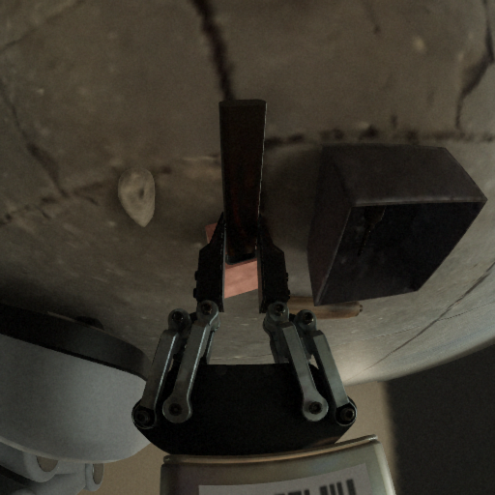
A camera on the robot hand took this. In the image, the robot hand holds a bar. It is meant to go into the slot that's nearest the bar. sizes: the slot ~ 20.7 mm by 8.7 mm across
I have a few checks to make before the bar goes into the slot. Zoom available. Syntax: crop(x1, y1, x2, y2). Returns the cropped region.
crop(150, 150, 310, 310)
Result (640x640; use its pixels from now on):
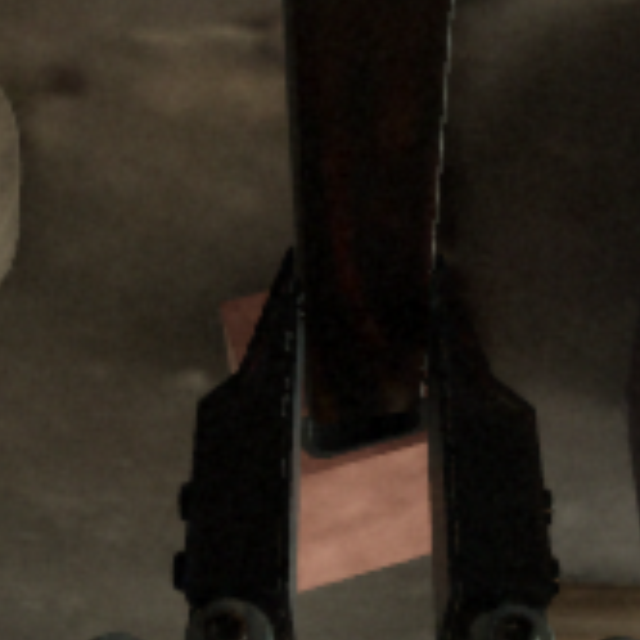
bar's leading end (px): (363, 398)
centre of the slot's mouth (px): (365, 422)
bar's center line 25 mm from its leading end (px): (364, 298)
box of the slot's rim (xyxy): [308, 394, 420, 452]
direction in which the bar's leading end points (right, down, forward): [-0.03, 0.61, 0.79]
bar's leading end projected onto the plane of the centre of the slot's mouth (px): (364, 442)
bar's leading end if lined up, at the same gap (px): (364, 379)

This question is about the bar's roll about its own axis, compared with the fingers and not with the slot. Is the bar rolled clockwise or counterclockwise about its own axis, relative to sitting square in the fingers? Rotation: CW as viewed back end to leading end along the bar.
counterclockwise

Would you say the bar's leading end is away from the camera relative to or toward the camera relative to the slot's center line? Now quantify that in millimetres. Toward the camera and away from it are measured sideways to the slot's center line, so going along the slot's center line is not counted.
4 mm toward

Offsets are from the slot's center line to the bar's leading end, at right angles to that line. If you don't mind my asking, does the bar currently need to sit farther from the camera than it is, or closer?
farther

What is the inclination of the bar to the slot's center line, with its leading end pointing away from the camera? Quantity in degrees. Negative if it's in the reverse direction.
-1.2

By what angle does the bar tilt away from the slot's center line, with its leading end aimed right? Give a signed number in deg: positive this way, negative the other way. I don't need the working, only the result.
-0.8

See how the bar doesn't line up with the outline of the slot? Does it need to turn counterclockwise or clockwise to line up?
counterclockwise

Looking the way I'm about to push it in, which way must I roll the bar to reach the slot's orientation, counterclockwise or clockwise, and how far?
Counterclockwise, 6.2°.

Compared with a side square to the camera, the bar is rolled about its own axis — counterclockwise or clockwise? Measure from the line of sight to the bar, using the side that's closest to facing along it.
counterclockwise
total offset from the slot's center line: 4 mm
